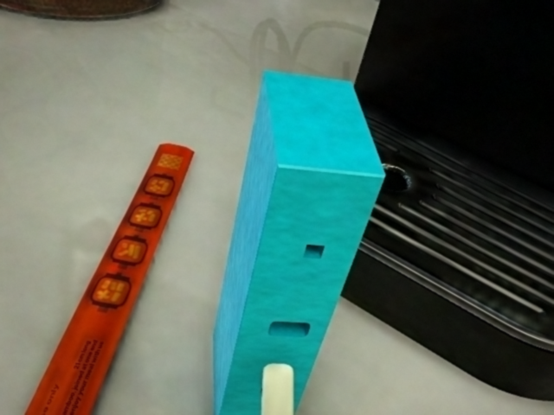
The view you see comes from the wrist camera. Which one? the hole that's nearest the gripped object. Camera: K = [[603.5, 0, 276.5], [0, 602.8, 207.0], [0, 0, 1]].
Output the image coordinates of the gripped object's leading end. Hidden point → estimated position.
[278, 365]

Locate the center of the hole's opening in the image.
[289, 329]

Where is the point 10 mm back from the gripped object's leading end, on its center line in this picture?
[277, 394]

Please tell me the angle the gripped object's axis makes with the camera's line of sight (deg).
58

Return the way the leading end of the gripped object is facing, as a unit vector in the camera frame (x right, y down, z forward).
[0.02, -0.68, 0.73]

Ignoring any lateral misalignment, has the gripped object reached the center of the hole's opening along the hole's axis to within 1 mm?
No

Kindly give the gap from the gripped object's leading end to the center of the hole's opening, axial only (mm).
12.9

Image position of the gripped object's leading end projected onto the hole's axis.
[293, 362]

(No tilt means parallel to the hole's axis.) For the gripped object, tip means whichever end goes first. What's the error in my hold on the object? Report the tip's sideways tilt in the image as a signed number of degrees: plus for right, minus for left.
6°

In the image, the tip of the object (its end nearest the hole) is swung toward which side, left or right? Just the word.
right

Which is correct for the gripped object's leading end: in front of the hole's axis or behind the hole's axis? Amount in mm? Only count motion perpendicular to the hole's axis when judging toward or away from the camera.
0.4 mm behind

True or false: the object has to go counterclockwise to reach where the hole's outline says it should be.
False.

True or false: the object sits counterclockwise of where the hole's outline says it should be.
True.
